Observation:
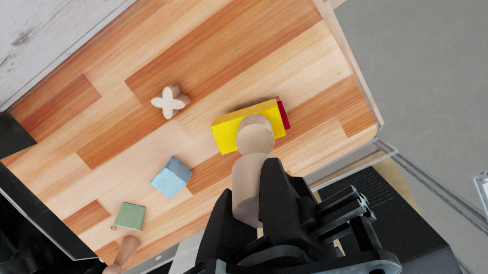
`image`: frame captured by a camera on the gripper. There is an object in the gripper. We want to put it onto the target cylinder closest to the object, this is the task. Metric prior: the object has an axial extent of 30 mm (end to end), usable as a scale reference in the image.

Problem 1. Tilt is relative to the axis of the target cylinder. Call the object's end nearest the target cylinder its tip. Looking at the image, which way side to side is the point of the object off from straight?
Left
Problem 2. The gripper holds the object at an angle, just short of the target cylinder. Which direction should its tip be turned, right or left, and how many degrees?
Right, 5 degrees
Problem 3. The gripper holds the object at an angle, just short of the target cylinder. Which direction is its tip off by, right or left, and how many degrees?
Left, 5 degrees
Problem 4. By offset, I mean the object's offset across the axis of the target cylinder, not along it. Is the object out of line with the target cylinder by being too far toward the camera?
No
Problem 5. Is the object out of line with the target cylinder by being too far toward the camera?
No
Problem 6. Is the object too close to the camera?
No.
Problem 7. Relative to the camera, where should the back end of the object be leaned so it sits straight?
Toward the camera
